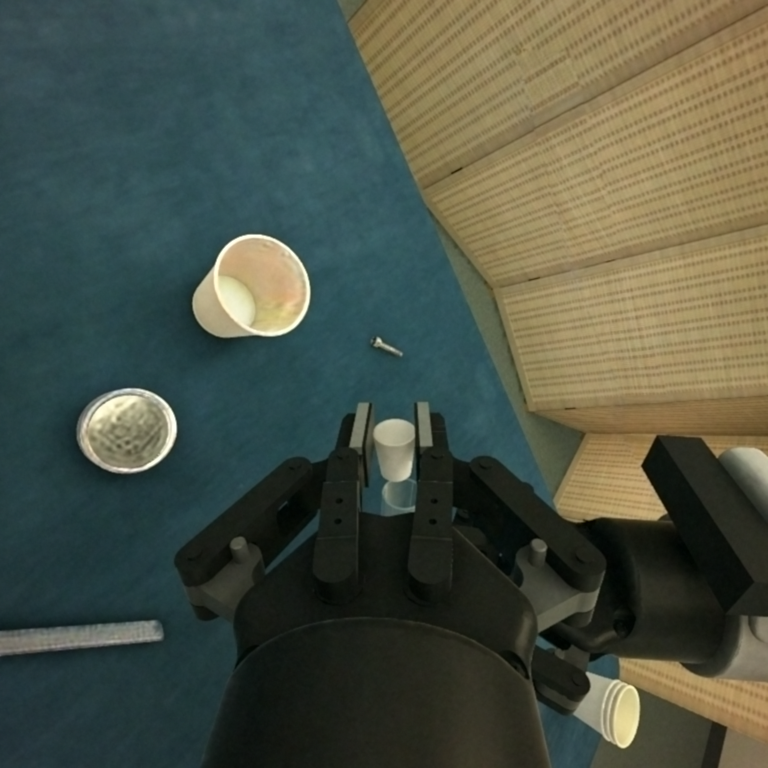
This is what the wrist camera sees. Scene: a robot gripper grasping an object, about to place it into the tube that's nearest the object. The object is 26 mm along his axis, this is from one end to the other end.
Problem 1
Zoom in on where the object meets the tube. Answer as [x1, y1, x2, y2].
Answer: [320, 410, 450, 540]
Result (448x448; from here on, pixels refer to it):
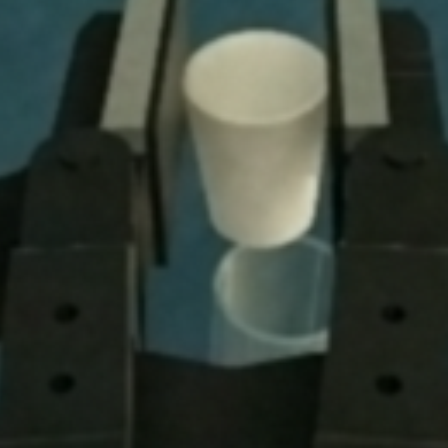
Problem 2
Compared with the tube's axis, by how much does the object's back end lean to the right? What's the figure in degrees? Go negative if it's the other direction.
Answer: -5
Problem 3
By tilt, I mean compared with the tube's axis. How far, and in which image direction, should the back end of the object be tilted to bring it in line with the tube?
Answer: 5° to the right
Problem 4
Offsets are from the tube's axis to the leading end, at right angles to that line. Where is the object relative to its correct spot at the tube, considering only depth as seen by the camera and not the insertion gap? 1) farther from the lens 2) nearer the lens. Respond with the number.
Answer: 1
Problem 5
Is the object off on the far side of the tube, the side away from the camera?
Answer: Yes
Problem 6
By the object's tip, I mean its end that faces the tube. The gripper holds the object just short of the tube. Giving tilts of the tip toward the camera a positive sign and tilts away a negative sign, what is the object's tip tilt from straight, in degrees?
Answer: +2°
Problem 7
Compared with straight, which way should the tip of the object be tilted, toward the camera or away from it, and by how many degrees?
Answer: Away from the camera, 2°
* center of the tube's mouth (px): (286, 283)
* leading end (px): (262, 213)
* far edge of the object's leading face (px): (266, 178)
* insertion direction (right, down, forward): [-0.05, 0.81, 0.58]
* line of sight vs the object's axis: 47°
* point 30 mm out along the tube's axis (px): (302, 133)
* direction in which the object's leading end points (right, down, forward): [0.04, 0.84, 0.54]
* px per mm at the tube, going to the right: 6.9
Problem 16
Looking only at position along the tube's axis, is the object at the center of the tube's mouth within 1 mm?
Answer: no
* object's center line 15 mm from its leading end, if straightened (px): (268, 139)
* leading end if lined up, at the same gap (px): (289, 256)
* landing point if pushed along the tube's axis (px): (259, 240)
